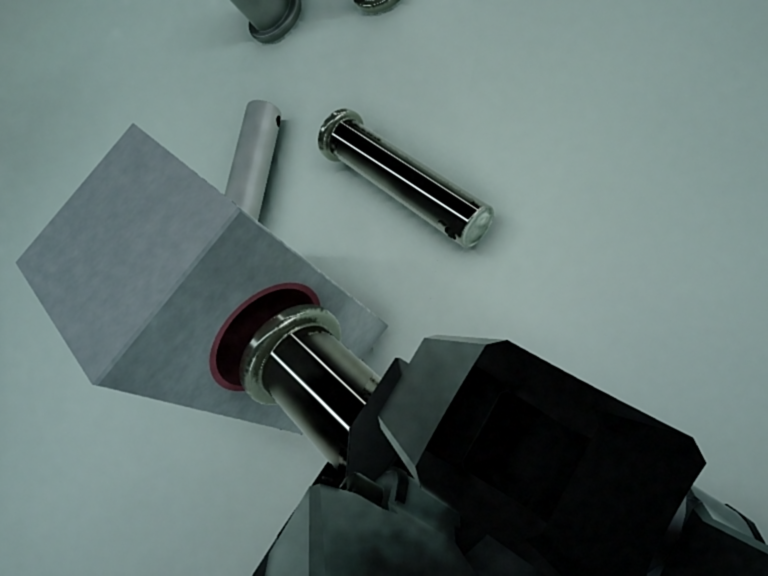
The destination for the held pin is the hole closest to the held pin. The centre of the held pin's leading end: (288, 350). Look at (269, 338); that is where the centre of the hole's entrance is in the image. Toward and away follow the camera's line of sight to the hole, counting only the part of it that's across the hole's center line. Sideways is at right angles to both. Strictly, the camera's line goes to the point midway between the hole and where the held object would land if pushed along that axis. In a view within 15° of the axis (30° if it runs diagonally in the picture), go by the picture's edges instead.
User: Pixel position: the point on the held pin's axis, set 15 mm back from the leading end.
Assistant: (325, 388)
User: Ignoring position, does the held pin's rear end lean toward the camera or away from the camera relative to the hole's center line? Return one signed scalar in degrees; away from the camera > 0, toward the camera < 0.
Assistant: -3
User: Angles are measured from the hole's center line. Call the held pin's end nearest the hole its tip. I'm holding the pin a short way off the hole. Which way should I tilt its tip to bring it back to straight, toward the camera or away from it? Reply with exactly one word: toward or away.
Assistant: toward
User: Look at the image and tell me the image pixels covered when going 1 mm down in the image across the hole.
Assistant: 4.4
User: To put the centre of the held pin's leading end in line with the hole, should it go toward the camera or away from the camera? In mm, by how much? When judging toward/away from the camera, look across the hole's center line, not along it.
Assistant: 4.1 mm toward
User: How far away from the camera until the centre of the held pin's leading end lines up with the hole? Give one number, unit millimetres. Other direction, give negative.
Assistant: -4.1
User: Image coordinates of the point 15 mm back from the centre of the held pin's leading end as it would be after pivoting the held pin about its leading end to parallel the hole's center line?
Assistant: (327, 388)
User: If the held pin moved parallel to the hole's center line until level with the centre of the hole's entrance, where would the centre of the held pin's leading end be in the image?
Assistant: (280, 342)
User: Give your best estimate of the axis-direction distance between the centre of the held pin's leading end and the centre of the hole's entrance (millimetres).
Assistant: 3.3
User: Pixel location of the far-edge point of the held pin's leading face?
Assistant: (310, 373)
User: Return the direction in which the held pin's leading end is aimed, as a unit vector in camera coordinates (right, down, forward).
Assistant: [-0.66, -0.49, 0.58]
